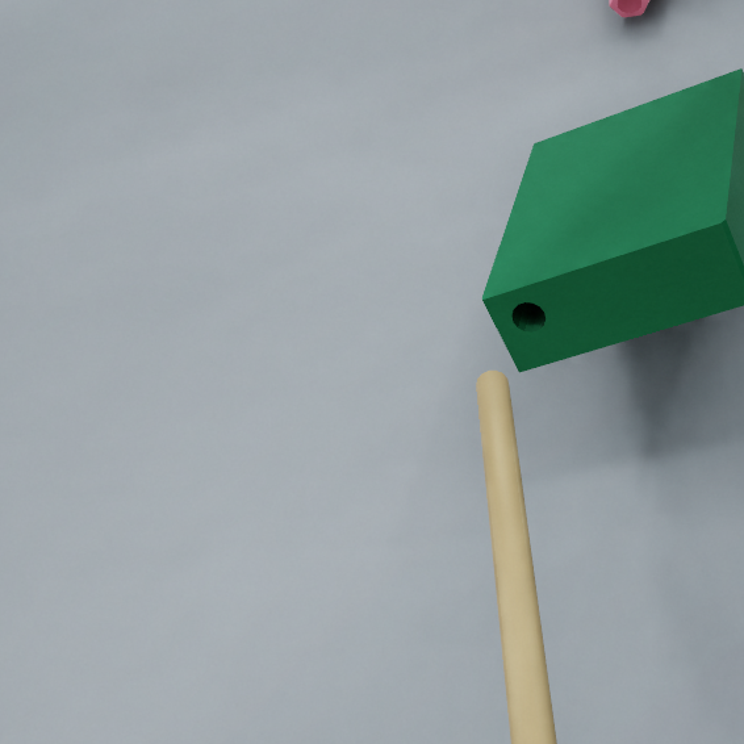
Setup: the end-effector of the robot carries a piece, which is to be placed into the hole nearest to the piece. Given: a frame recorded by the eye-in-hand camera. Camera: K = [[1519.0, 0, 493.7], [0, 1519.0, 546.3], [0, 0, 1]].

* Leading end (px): (492, 383)
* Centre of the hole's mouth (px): (528, 317)
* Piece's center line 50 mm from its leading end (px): (516, 595)
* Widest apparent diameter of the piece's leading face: 33 px
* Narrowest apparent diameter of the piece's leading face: 28 px
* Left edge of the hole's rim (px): (512, 312)
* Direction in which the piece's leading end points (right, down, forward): [-0.06, -0.59, 0.81]
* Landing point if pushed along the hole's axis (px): (526, 271)
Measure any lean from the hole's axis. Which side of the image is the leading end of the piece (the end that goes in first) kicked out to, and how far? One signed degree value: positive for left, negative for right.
12°
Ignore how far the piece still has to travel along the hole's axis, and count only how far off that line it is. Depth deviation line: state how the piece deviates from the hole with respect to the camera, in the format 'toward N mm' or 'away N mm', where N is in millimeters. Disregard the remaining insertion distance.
toward 8.1 mm
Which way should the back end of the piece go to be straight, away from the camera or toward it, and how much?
Away from the camera, 7 degrees.
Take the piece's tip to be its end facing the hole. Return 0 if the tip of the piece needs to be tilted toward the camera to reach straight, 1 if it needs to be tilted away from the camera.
0
